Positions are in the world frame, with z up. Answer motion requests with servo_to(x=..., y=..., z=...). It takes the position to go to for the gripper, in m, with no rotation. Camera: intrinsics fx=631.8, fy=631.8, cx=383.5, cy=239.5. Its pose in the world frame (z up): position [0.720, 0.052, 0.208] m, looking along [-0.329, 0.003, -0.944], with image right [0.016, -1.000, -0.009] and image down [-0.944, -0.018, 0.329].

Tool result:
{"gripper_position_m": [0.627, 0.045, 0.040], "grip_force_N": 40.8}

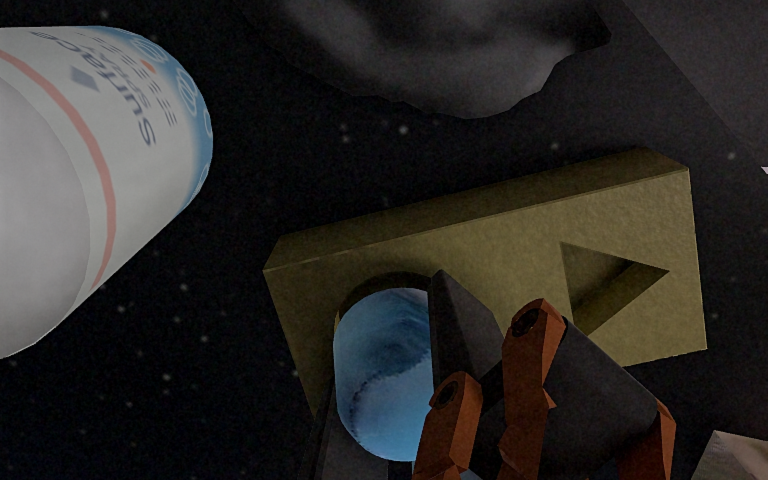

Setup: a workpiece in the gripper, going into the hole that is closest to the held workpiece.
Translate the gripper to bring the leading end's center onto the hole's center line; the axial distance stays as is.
servo_to(x=0.627, y=0.044, z=0.040)

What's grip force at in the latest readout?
40.8 N
